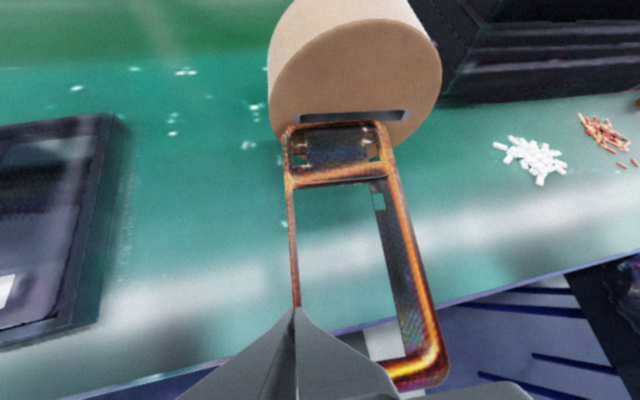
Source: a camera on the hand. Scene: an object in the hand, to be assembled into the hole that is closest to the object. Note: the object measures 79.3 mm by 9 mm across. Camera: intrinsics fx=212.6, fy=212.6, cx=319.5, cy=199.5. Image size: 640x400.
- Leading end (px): (332, 124)
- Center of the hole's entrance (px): (352, 117)
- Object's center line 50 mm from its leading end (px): (342, 183)
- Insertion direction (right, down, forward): [-0.13, -0.89, 0.43]
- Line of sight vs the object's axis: 51 degrees
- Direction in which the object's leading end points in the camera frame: [-0.12, -0.93, 0.34]
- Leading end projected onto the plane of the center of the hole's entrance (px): (332, 124)
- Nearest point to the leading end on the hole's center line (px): (353, 118)

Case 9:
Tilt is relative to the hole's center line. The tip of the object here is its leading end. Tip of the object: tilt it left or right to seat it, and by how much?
Left by 2°

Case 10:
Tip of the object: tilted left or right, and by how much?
Right by 2°

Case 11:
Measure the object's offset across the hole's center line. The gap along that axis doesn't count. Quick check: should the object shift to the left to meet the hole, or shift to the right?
It should shift to the right.

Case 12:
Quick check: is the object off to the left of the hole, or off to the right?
It's off to the left.

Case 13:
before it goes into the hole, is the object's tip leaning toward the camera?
yes

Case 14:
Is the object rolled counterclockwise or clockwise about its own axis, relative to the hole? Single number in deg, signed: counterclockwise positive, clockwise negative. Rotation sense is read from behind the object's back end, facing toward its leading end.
1
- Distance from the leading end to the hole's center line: 15.9 mm
